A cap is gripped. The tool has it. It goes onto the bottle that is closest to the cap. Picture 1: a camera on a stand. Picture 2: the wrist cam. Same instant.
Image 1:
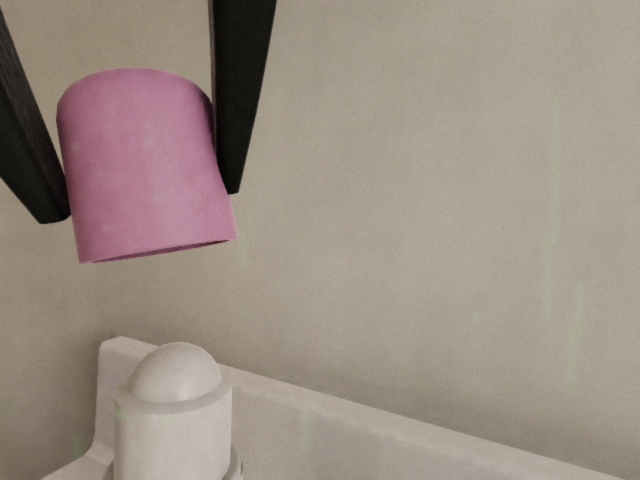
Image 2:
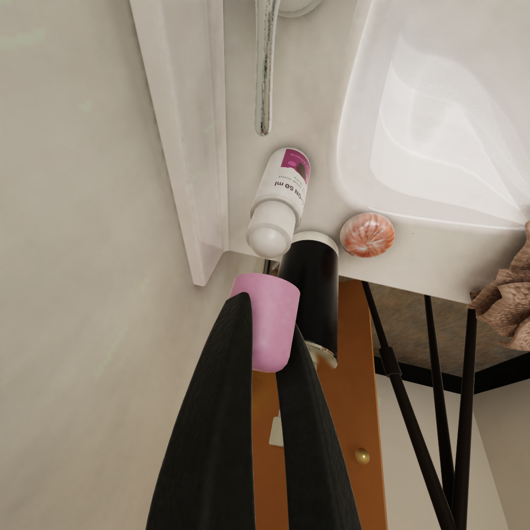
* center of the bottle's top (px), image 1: (176, 345)
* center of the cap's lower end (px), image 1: (164, 251)
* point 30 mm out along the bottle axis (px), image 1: (177, 235)
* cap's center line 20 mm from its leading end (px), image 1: (150, 171)
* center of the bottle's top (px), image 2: (264, 253)
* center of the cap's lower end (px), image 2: (266, 287)
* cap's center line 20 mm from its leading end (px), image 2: (258, 323)
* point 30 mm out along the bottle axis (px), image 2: (253, 292)
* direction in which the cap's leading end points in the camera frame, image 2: [0.21, -0.88, 0.43]
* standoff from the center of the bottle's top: 26.7 mm
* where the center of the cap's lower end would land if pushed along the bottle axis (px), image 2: (275, 253)
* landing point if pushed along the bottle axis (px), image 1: (162, 355)

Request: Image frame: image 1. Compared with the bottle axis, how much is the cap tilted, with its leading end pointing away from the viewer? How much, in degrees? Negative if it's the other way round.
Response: -10

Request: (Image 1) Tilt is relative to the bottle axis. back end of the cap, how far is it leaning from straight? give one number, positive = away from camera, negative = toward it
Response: +10°

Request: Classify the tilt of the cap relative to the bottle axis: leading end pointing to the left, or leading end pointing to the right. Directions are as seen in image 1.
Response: right

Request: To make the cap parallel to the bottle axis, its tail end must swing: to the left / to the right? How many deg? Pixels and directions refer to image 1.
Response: 10 degrees right

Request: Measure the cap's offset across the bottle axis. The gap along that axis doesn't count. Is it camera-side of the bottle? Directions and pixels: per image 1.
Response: Yes.

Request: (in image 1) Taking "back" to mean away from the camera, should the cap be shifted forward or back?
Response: back

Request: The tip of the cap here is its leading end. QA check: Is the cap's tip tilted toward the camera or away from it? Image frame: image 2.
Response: The tip is tilted 14° toward the camera.

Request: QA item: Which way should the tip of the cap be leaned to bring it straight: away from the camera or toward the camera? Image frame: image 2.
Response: The tip should be leaned 14° away from the camera.

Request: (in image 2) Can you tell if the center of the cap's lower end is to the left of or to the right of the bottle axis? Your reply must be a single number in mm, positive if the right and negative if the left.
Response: +6.5

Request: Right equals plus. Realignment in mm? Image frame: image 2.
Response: -6.5 mm
